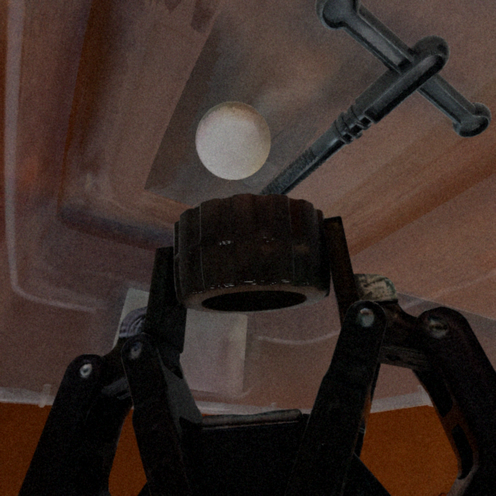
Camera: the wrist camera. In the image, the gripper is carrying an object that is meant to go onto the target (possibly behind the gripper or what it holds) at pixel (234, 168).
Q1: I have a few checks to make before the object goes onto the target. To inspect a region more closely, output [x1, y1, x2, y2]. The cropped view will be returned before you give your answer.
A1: [100, 100, 310, 310]
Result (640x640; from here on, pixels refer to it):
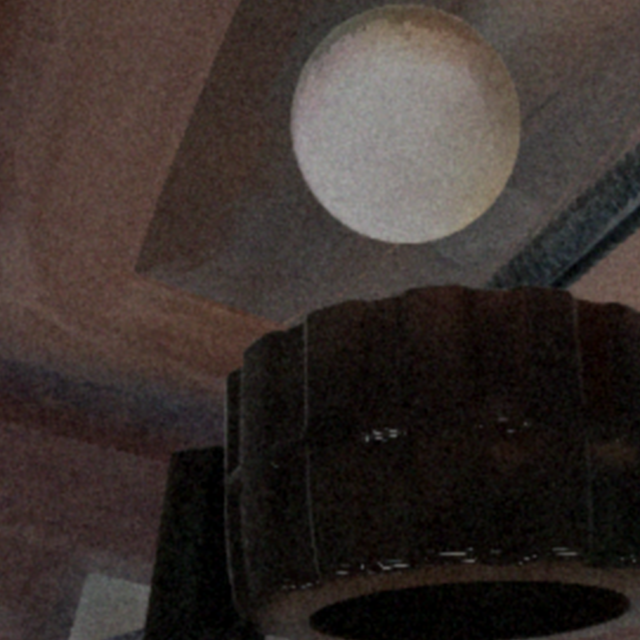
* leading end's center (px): (456, 384)
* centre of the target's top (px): (409, 207)
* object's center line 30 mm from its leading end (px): (468, 604)
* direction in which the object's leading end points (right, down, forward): [-0.05, -0.94, 0.33]

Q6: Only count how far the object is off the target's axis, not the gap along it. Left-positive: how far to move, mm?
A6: 6 mm

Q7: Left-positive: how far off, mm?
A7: -6 mm

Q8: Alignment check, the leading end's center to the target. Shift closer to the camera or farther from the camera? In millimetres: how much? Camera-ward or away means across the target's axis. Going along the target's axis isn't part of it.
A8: 0 mm

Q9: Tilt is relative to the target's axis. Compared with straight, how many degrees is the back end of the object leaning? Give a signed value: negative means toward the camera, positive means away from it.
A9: +14°
